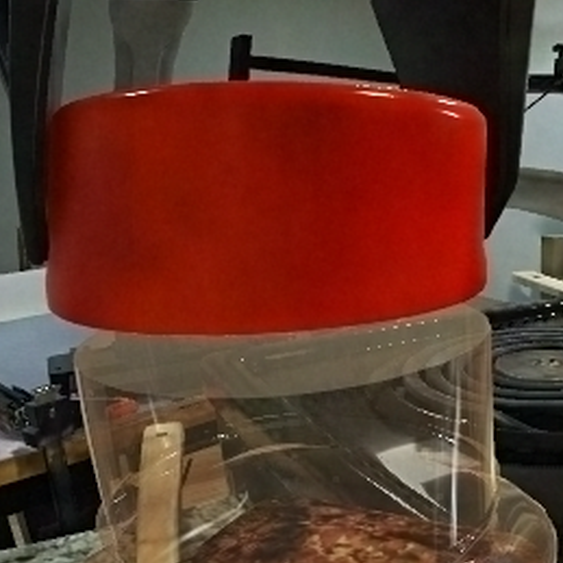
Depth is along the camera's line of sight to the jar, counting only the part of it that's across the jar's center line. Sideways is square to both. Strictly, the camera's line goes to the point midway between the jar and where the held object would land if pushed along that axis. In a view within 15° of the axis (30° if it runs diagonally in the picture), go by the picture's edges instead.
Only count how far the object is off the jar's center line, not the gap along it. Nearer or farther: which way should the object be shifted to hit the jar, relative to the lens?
Nearer

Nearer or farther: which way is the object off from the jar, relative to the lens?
Farther

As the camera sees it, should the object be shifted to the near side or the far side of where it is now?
the near side

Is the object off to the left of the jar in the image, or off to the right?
It's off to the left.
